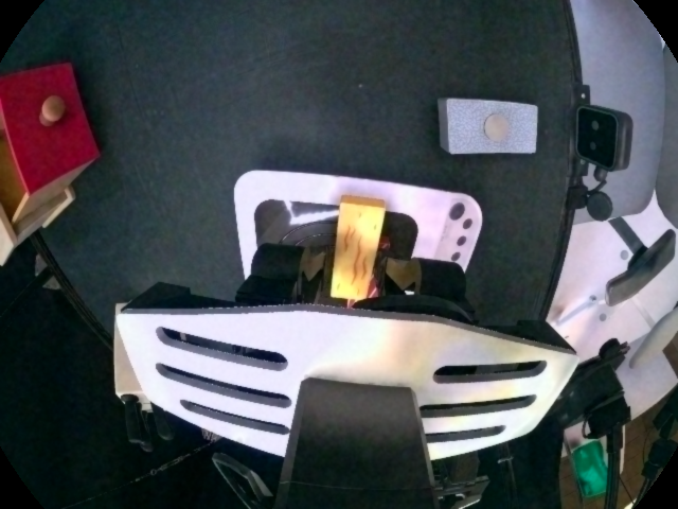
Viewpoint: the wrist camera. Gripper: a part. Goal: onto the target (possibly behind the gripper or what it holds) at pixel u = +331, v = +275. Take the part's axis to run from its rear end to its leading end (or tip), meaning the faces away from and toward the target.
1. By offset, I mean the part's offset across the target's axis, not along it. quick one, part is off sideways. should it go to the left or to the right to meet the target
to the left
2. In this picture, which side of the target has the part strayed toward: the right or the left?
It has strayed toward the right.
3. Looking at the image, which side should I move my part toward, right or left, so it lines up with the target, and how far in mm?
Left, 14 mm
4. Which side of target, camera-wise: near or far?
Near.
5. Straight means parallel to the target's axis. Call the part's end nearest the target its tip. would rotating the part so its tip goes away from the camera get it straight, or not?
yes
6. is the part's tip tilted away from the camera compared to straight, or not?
no
